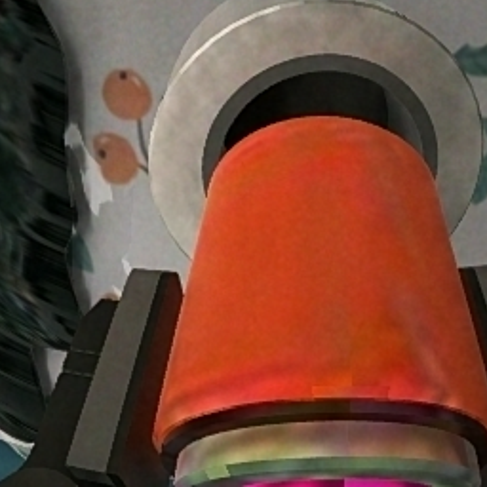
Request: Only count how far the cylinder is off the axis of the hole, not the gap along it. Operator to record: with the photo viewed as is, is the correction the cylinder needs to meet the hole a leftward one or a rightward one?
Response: Rightward
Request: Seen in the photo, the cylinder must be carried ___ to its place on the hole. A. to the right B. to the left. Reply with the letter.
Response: A
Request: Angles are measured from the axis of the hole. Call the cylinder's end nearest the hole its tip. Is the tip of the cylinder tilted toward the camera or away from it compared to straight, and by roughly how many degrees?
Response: Toward the camera, 11°
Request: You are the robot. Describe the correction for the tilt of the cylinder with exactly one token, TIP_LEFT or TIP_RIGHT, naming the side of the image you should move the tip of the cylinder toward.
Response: TIP_LEFT
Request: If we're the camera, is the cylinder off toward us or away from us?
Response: toward us
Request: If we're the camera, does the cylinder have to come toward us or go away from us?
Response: away from us
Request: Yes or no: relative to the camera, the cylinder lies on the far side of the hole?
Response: No
